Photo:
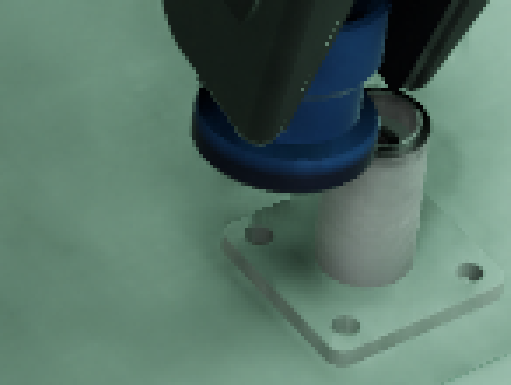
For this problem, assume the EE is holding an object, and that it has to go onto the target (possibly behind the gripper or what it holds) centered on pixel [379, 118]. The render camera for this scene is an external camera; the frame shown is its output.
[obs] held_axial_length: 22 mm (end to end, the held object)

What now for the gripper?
Tilt the object's rear end 6.3° toward the viewer, pivoting on its leading end. Move the object 7 mm to the right and 7 mm away from the viewer. Then slide it straight on.
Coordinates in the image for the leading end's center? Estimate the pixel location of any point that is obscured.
(283, 142)
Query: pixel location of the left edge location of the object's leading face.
(190, 130)
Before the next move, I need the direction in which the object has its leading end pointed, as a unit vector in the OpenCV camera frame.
[-0.18, 0.80, 0.58]
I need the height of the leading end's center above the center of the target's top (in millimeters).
3
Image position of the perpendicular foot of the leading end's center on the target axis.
(382, 92)
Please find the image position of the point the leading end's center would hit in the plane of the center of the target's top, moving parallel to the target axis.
(281, 168)
